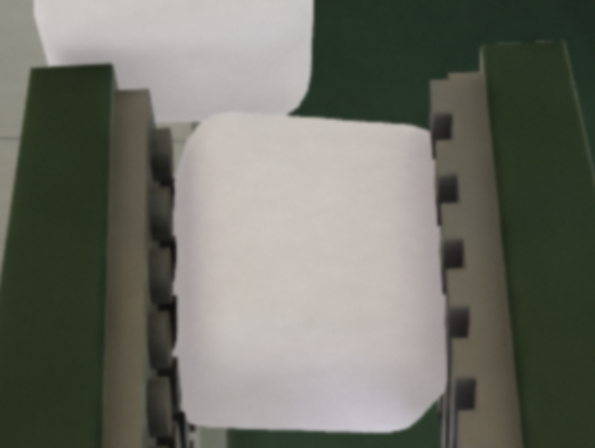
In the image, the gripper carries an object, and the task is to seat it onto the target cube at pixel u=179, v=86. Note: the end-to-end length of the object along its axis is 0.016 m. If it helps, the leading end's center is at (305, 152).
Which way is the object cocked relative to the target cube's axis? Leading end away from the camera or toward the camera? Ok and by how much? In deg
Away, 7°

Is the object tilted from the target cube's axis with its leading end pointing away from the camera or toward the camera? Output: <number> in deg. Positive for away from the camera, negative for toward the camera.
7

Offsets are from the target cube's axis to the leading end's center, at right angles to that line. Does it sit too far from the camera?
Yes.

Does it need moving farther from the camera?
No.

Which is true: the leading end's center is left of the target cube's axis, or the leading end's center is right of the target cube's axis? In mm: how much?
Right, 7.4 mm

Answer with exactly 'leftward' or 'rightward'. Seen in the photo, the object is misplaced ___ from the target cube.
rightward

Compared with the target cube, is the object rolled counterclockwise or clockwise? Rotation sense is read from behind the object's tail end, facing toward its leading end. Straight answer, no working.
Clockwise

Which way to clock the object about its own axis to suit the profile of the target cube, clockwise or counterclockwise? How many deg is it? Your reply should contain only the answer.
Counterclockwise, 11°

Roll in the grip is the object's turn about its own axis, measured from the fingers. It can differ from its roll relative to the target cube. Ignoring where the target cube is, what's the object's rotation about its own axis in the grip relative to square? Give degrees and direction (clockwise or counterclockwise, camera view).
14° clockwise

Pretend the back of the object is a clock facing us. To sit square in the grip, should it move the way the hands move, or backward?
It should move backward, 14°.

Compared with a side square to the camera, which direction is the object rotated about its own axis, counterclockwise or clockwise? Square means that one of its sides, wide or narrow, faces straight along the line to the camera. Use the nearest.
Clockwise

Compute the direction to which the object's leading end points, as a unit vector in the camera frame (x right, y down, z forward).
[-0.03, -0.89, 0.46]

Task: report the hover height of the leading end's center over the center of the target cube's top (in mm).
3.4 mm

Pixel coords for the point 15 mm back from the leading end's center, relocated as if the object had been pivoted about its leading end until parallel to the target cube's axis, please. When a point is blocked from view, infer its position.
(316, 394)

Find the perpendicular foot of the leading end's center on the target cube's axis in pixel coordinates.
(180, 140)

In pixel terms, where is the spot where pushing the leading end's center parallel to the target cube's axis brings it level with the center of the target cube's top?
(302, 99)
